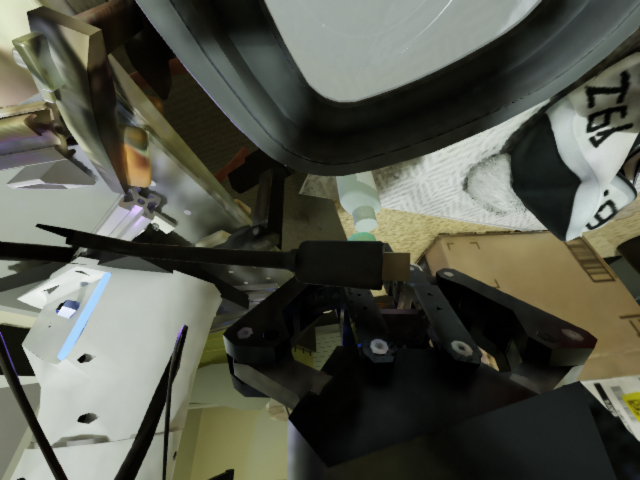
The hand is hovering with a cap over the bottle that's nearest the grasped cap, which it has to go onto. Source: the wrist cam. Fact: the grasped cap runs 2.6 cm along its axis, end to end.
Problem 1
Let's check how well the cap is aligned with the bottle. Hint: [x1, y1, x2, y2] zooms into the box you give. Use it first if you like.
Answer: [320, 190, 420, 290]
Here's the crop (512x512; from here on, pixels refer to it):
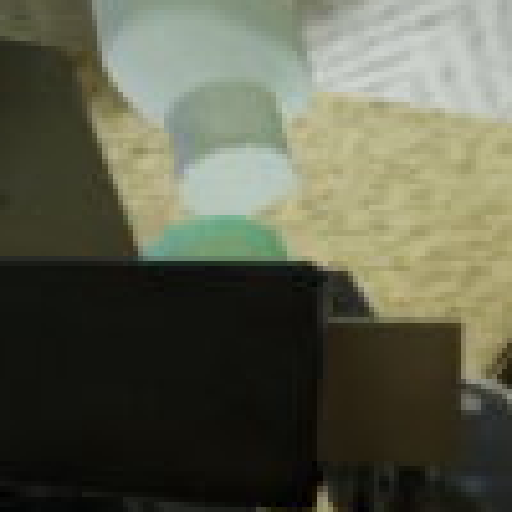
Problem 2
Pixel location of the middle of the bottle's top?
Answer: (235, 183)
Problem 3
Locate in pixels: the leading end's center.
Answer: (211, 269)
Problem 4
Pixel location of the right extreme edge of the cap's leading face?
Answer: (286, 253)
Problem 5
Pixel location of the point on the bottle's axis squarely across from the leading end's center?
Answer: (248, 240)
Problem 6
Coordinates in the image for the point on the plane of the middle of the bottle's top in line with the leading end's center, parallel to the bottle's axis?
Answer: (199, 212)
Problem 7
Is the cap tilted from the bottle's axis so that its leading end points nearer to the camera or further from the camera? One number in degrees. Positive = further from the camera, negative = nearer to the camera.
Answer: +14
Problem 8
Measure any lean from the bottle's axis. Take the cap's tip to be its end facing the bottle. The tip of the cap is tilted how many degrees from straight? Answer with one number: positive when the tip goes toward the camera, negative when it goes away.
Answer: -14°
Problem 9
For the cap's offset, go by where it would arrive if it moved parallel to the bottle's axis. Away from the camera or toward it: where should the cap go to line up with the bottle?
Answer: Toward it
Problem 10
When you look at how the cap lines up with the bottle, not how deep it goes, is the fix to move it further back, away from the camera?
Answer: No
